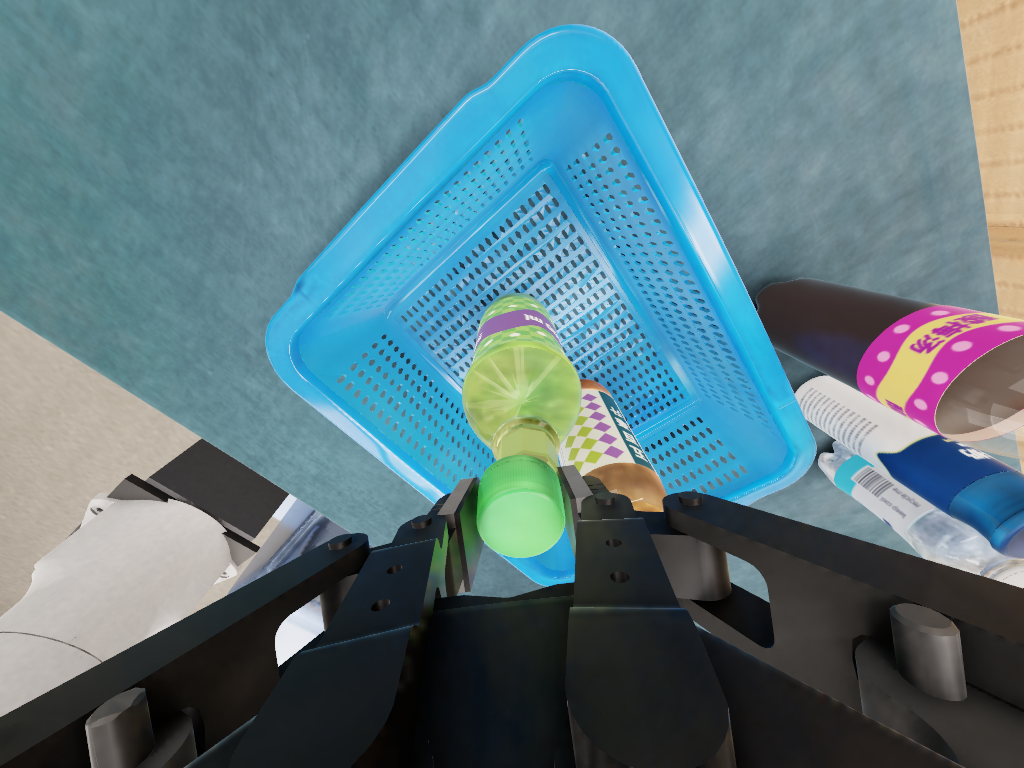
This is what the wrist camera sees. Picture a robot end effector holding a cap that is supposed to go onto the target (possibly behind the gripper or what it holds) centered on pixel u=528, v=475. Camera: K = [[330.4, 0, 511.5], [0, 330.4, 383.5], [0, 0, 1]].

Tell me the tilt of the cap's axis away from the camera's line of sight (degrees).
37°
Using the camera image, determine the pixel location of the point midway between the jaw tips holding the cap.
[520, 503]
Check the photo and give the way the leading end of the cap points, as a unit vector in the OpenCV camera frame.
[-0.01, -0.32, 0.95]
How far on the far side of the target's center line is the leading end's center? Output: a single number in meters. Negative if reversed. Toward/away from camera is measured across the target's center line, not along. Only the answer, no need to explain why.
0.0007
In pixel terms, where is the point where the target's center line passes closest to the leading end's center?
[529, 487]
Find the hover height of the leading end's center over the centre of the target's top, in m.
0.0066 m
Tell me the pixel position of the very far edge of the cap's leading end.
[521, 522]
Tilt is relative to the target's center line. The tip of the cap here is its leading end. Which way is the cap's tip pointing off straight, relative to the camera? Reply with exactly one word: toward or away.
away
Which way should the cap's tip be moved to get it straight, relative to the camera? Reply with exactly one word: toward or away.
toward
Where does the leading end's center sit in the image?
[519, 489]
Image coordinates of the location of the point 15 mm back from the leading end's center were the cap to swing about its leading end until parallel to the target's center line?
[521, 523]
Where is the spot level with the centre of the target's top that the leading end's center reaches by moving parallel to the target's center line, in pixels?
[519, 477]
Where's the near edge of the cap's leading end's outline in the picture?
[517, 454]
